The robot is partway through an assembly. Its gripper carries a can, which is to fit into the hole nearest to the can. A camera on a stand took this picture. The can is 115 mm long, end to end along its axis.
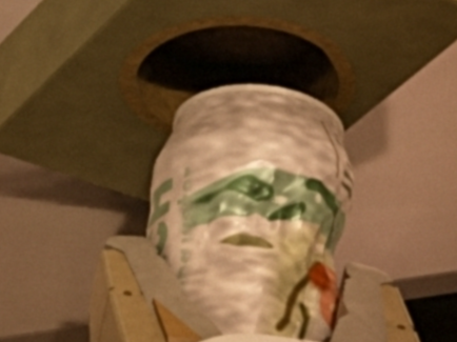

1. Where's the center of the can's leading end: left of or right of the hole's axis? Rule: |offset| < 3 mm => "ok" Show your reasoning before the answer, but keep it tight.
Leading end at (258, 127), hole at (238, 84)
Gap along the axis ≈ 10.5 mm
Pushed straight in, it lands at (258, 99)
Its miss has a component of 20.2 px right
Scale that way ≈ 3.11 px/mm
Offset = 20.2 / 3.11 = 6.5 mm
Answer: right
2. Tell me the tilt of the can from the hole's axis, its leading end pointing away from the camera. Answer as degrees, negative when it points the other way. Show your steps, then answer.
Leading end at (258, 127)
50 mm back along its center line: (247, 265)
If it were straight, that would be at (258, 262)
The difference has a component of 3.6 px farther from the camera
At about 1.59 px/mm, that's 3.6 / 1.59 = 2.3 mm
Its back end leans asin(2.3 / 50) = 3° that way, so its leading end points closer to the camera
Answer: -3
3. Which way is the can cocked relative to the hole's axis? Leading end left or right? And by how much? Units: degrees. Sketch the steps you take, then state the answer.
Leading end at (258, 127)
50 mm back along its center line: (247, 265)
If it were straight, that would be at (258, 262)
The difference has a component of 10.1 px left
At about 3.22 px/mm, that's 10.1 / 3.22 = 3.1 mm
Its back end leans asin(3.1 / 50) = 4° that way, so its leading end points right
Answer: 4° right
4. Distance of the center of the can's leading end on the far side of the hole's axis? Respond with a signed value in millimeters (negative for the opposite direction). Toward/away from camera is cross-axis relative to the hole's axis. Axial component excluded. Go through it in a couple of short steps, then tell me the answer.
Leading end at (258, 127), hole at (238, 84)
Gap along the axis ≈ 10.5 mm
Pushed straight in, it lands at (258, 99)
Its miss has a component of 15.6 px farther from the camera
Scale that way ≈ 1.71 px/mm
Offset = 15.6 / 1.71 = 9.1 mm
Answer: 9.1
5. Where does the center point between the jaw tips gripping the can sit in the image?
(242, 262)
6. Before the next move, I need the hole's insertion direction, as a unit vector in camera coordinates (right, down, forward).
[0.02, -0.84, 0.55]
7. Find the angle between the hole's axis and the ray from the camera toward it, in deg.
56
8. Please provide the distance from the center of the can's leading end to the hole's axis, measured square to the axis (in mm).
11.2
